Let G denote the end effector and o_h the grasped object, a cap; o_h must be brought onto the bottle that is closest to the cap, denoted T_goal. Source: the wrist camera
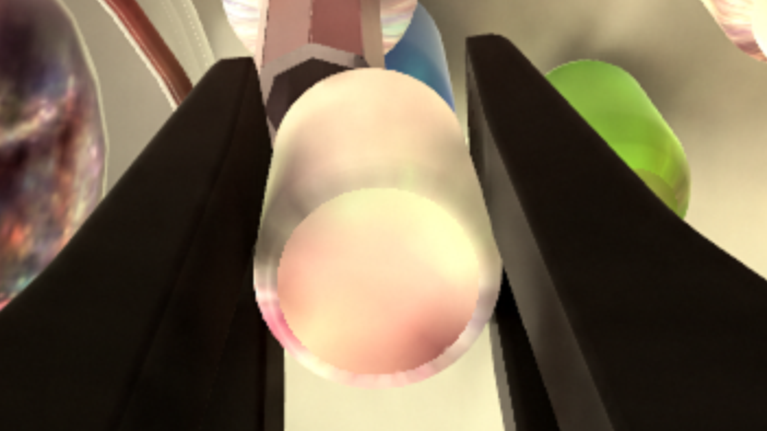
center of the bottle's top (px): [317, 106]
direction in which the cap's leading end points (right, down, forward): [-0.02, -0.25, 0.97]
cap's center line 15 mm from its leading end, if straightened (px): [375, 256]
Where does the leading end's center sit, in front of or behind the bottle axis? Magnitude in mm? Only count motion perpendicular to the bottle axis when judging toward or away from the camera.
behind, 2.1 mm
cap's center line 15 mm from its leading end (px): [374, 221]
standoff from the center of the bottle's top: 5.8 mm
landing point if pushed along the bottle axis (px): [367, 125]
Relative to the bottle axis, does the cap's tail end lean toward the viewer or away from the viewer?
toward
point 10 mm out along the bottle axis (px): [316, 162]
